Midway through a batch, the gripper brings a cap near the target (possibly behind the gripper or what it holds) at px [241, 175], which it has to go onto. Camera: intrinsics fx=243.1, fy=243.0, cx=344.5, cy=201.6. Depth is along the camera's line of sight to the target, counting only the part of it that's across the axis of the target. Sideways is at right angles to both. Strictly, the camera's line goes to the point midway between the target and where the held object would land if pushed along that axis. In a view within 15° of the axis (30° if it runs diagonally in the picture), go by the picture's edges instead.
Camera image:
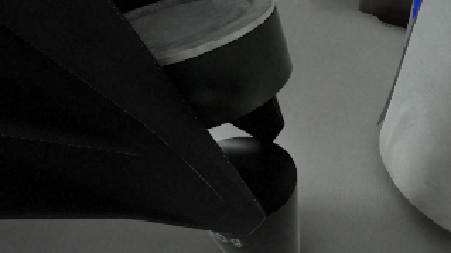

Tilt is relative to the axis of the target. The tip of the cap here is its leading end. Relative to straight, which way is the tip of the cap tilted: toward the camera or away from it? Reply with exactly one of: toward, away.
toward
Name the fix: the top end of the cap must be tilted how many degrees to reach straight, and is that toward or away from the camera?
10.6 degrees toward the camera
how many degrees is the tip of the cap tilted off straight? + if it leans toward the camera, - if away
+10.6°
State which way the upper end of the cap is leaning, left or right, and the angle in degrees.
Left, 11.4 degrees
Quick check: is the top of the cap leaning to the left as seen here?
Yes.
